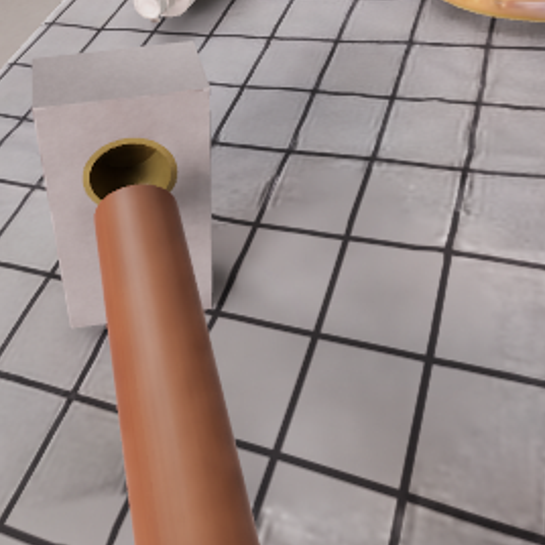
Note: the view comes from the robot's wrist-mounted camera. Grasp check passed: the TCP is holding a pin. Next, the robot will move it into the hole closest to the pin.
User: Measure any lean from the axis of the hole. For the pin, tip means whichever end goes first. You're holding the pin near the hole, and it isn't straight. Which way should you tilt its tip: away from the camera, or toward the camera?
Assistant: away
